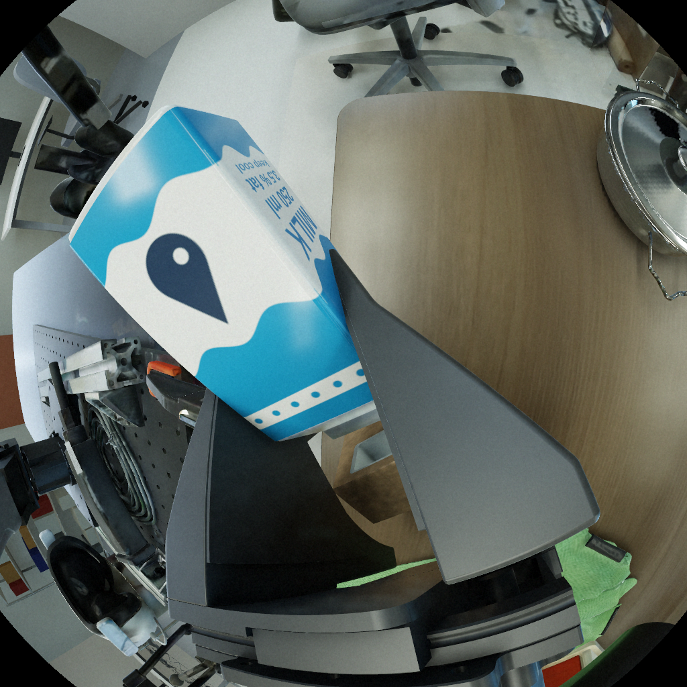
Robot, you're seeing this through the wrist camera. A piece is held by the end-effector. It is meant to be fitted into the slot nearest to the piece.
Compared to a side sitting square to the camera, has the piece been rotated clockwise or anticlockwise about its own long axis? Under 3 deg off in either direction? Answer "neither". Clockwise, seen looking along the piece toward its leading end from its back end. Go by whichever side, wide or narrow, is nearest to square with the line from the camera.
clockwise

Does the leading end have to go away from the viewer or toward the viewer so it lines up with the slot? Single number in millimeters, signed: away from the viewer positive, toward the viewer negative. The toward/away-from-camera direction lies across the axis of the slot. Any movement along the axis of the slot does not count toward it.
+6.2

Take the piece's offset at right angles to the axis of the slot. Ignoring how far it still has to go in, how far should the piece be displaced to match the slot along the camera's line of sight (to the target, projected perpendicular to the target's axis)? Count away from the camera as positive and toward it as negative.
+6.2 mm

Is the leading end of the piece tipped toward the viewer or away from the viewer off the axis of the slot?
away

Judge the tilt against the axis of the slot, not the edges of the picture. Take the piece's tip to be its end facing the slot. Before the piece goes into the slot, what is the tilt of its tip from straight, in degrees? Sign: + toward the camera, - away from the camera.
-19°
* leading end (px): [376, 420]
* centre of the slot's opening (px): [393, 437]
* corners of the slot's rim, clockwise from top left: [358, 444], [432, 402], [437, 428], [353, 471]
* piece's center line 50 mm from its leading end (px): [288, 325]
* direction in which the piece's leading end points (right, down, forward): [0.55, 0.67, 0.51]
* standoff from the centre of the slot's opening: 14.3 mm
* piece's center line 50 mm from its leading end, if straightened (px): [283, 315]
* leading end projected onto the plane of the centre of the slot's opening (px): [398, 444]
